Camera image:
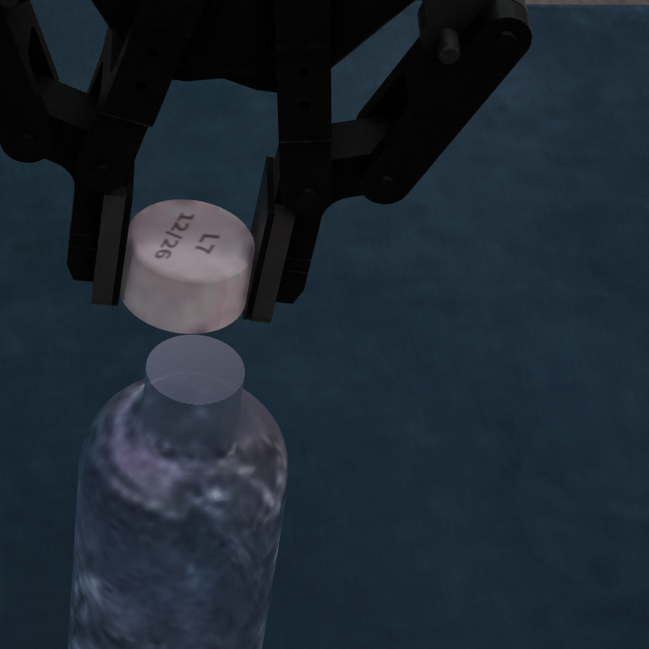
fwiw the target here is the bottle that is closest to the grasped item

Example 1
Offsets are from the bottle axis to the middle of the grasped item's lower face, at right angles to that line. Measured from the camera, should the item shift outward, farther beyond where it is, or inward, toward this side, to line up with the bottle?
Outward
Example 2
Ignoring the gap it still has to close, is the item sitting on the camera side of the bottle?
Yes
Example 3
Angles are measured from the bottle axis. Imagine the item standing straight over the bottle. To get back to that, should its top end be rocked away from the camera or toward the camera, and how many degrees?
Toward the camera, 3 degrees.
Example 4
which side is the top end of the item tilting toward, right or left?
right
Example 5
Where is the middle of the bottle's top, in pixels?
(195, 368)
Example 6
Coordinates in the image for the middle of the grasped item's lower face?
(182, 291)
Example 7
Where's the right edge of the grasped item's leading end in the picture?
(246, 300)
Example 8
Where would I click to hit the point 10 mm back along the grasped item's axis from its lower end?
(187, 261)
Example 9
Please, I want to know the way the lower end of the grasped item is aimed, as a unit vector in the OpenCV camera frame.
[-0.17, 0.75, 0.64]
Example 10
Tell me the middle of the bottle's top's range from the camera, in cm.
53.4 cm
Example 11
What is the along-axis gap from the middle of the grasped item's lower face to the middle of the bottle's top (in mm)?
31.4 mm
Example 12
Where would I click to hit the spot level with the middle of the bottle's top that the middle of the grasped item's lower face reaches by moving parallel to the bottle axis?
(174, 380)
